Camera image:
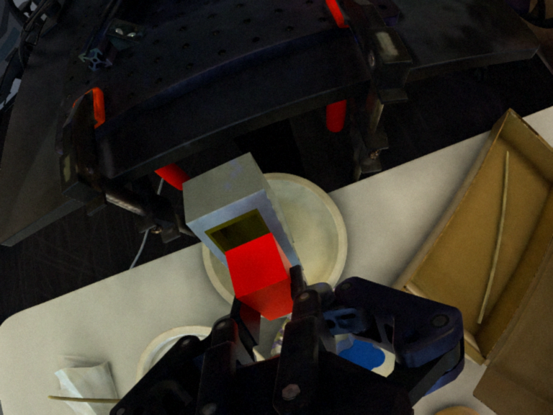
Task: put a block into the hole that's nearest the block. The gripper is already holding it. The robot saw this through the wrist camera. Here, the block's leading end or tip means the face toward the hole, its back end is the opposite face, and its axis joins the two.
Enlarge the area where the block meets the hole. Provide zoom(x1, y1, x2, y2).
zoom(170, 140, 320, 290)
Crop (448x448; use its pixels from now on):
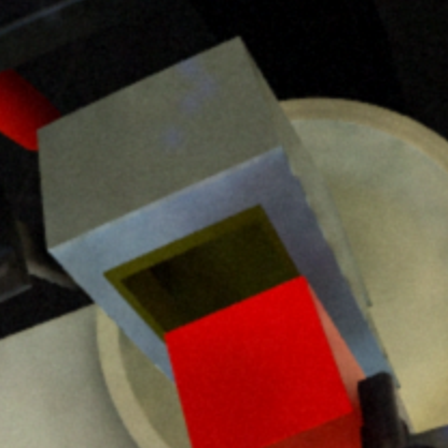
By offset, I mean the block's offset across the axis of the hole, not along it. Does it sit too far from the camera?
No.
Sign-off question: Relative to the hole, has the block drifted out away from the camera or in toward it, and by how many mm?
In toward the camera, 2 mm
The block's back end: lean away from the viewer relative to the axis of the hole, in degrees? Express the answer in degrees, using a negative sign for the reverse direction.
3.5
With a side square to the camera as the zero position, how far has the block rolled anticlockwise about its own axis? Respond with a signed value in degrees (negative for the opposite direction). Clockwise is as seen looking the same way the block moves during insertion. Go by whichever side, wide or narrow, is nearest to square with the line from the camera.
10.1
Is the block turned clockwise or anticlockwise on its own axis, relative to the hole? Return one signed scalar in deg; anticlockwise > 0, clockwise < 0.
0.6
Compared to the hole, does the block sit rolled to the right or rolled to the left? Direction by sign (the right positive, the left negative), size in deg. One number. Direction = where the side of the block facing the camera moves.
-0.6
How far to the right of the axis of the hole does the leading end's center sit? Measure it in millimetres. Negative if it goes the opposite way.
6
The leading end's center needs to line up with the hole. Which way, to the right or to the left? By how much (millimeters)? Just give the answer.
6 mm left
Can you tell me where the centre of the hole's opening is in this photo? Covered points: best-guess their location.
[241, 323]
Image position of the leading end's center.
[281, 365]
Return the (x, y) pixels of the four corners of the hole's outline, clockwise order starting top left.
[119, 279], [257, 219], [339, 357], [229, 402]
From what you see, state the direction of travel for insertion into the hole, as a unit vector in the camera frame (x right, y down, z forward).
[-0.29, -0.70, 0.65]
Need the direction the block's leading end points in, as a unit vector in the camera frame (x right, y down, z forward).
[-0.30, -0.74, 0.61]
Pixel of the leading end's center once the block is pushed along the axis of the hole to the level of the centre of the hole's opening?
[263, 311]
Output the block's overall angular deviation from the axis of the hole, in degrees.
3.6
